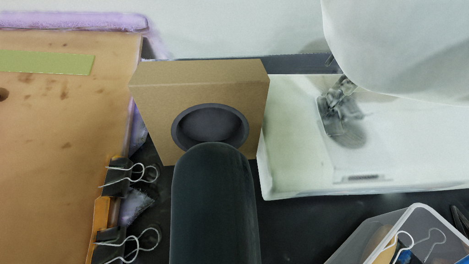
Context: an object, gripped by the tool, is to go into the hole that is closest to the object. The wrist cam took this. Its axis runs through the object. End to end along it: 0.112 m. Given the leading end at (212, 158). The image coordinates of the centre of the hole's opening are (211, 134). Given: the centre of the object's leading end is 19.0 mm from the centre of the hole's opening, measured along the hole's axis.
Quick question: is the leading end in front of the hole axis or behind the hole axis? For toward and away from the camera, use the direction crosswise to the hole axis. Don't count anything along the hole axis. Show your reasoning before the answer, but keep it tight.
Leading end at (212, 158), hole at (211, 134)
Gap along the axis ≈ 19.0 mm
Pushed straight in, it lands at (211, 139)
Its miss has a component of 5.4 px away from the viewer
Scale that way ≈ 0.86 px/mm
Offset = 5.4 / 0.86 = 6.3 mm
Answer: Behind
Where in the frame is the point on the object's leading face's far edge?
(212, 173)
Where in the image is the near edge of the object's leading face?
(211, 139)
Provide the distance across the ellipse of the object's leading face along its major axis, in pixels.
57 px
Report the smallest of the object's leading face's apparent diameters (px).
33 px
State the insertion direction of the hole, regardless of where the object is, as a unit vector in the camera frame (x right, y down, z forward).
[-0.11, -0.72, 0.69]
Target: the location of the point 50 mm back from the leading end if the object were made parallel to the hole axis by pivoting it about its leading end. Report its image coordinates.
(214, 234)
